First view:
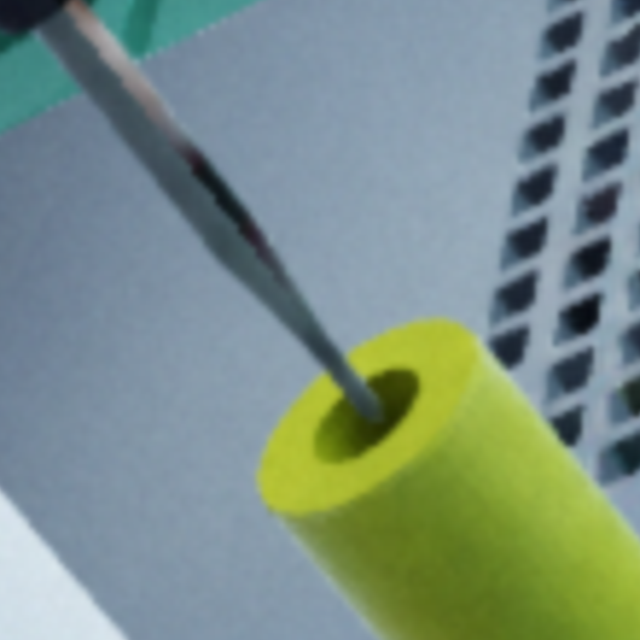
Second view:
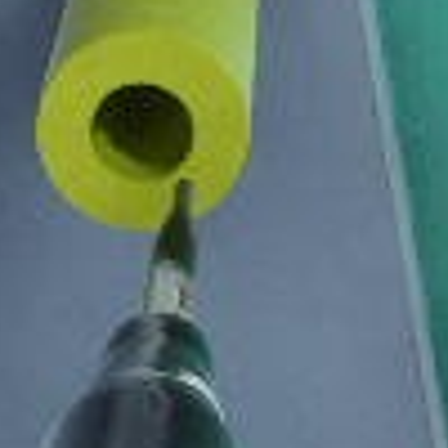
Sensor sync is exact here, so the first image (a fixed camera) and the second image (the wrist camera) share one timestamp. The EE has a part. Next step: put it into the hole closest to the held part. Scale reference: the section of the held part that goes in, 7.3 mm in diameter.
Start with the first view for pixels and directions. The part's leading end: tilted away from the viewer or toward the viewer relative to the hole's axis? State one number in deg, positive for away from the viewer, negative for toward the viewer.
-2

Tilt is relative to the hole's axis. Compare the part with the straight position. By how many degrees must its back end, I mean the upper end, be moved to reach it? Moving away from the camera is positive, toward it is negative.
-2°

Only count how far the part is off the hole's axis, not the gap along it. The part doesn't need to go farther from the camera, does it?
Yes, it does.

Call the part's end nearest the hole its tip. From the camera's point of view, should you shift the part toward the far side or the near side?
The far side

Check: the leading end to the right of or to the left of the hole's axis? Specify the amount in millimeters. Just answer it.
0.4 mm right

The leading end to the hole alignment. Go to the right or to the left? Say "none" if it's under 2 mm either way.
none

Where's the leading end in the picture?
[381, 421]

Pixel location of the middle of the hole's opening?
[366, 415]

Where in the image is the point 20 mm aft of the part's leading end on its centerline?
[189, 179]

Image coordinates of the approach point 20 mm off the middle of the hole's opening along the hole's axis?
[174, 183]

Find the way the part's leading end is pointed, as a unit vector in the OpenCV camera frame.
[0.57, 0.69, 0.44]

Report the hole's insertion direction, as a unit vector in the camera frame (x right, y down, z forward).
[0.58, 0.67, 0.47]

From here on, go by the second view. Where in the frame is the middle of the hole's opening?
[142, 132]

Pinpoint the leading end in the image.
[185, 181]

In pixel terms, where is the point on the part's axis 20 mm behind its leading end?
[171, 276]

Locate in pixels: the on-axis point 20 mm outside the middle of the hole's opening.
[125, 232]

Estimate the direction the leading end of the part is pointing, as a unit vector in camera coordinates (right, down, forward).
[0.05, -0.22, 0.97]

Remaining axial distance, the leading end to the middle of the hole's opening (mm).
1.5 mm

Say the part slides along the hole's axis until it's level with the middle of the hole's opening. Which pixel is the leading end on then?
[186, 174]

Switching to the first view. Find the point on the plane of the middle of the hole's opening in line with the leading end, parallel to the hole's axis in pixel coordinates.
[395, 438]

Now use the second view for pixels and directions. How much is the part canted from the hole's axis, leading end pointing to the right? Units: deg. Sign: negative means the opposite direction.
+1

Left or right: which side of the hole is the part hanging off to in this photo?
right

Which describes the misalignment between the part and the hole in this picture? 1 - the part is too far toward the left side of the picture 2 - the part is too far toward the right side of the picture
2
